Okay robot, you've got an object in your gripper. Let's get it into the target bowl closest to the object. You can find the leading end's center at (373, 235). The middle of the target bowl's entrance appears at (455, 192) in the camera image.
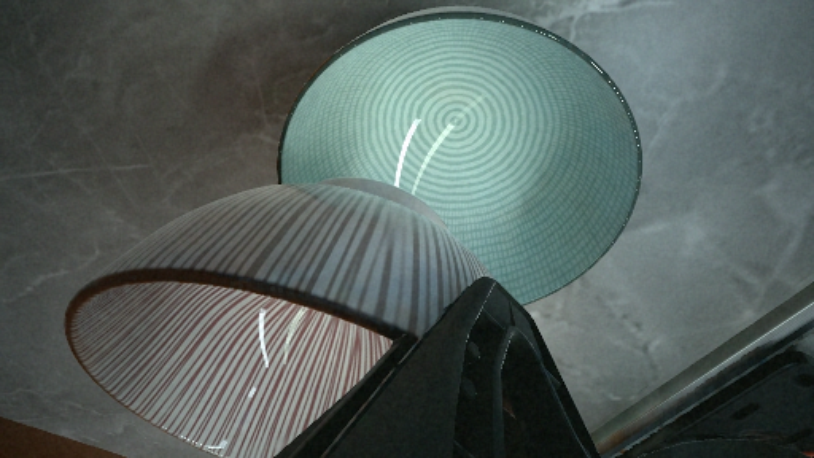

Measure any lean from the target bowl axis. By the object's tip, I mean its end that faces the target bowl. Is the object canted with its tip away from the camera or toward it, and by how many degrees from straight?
Tip toward the camera, 12°

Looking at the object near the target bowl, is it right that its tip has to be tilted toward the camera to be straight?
No

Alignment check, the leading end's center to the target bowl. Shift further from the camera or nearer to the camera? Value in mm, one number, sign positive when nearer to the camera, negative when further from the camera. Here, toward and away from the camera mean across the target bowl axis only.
+5.5

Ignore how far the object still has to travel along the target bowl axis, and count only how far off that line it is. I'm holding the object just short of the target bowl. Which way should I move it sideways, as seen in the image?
Right.

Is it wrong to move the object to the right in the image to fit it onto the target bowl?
No
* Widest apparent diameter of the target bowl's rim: 351 px
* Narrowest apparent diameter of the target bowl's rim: 290 px
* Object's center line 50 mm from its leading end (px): (316, 388)
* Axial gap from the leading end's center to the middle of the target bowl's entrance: 18.8 mm
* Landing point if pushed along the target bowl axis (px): (380, 198)
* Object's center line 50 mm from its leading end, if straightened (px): (347, 371)
